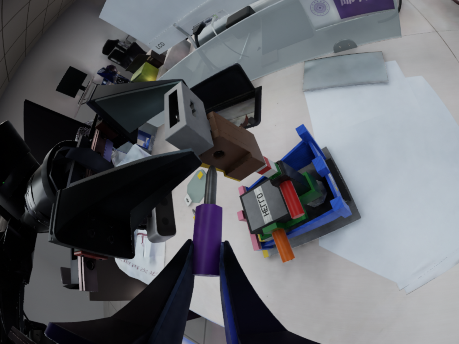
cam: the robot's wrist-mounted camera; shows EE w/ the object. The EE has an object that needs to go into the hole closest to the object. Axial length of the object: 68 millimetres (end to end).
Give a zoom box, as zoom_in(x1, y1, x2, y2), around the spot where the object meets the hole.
zoom_in(160, 120, 260, 220)
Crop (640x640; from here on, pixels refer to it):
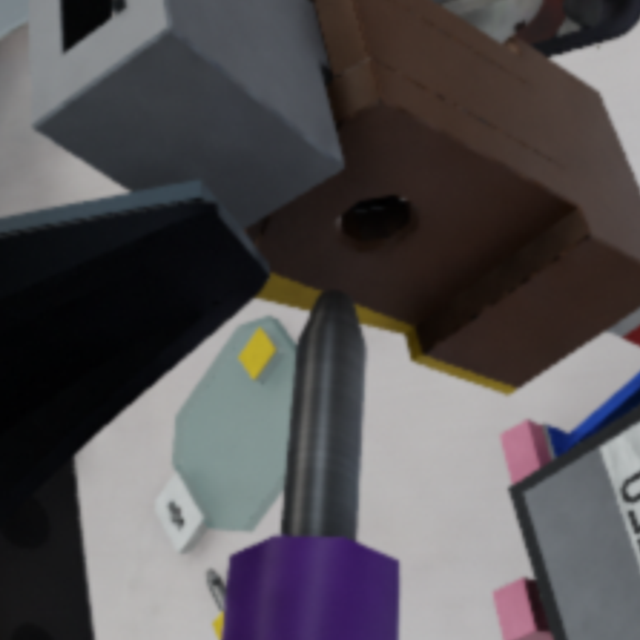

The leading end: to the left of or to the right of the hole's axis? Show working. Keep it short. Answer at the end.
Leading end at (335, 299), hole at (377, 223)
Gap along the axis ≈ 7.6 mm
Pushed straight in, it lands at (321, 240)
Its miss has a component of 57.9 px to the left
Scale that way ≈ 9.49 px/mm
Offset = 57.9 / 9.49 = 6.1 mm
Answer: left

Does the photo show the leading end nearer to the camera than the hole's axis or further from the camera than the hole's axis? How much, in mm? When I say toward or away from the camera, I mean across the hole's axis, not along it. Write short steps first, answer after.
Leading end at (335, 299), hole at (377, 223)
Gap along the axis ≈ 7.6 mm
Pushed straight in, it lands at (321, 240)
Its miss has a component of 2.8 px further from the camera
Scale that way ≈ 5.67 px/mm
Offset = 2.8 / 5.67 = 0.5 mm
Answer: 0.5 mm further

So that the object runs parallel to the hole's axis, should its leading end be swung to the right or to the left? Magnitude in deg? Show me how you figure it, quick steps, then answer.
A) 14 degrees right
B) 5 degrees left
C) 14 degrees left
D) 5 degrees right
Leading end at (335, 299)
30 mm back along its center line: (316, 570)
If it were straight, that would be at (399, 567)
The difference has a component of 80.4 px to the left
At about 11.05 px/mm, that's 80.4 / 11.05 = 7.3 mm
Its rear end leans asin(7.3 / 30) = 14° that way, so its leading end points to the right
Answer: C

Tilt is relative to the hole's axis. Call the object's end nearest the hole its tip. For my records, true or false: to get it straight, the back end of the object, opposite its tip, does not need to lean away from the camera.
False

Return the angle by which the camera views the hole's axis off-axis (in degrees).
53

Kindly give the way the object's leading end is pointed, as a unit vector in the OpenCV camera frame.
[0.01, -0.82, 0.57]

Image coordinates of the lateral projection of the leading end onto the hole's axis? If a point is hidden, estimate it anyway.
(392, 281)
